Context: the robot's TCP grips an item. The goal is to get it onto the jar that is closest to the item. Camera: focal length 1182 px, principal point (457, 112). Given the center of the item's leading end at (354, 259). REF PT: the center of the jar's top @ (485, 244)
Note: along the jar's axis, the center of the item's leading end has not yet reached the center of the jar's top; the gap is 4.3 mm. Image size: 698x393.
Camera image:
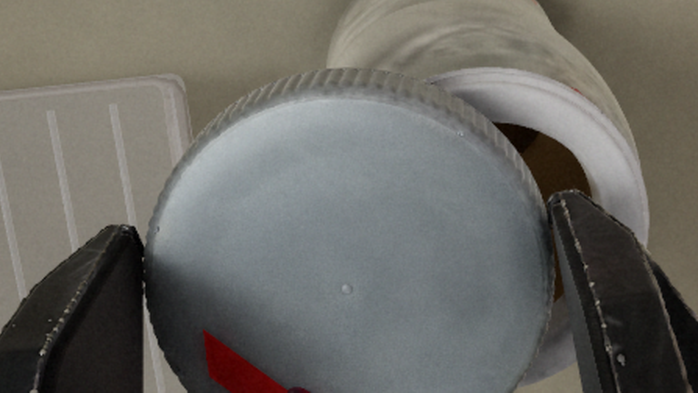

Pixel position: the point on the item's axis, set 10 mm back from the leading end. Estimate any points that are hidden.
(346, 290)
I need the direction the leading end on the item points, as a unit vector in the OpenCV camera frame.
[0.01, -0.25, 0.97]
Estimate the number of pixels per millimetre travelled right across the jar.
7.5
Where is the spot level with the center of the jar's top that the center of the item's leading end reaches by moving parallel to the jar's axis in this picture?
(355, 248)
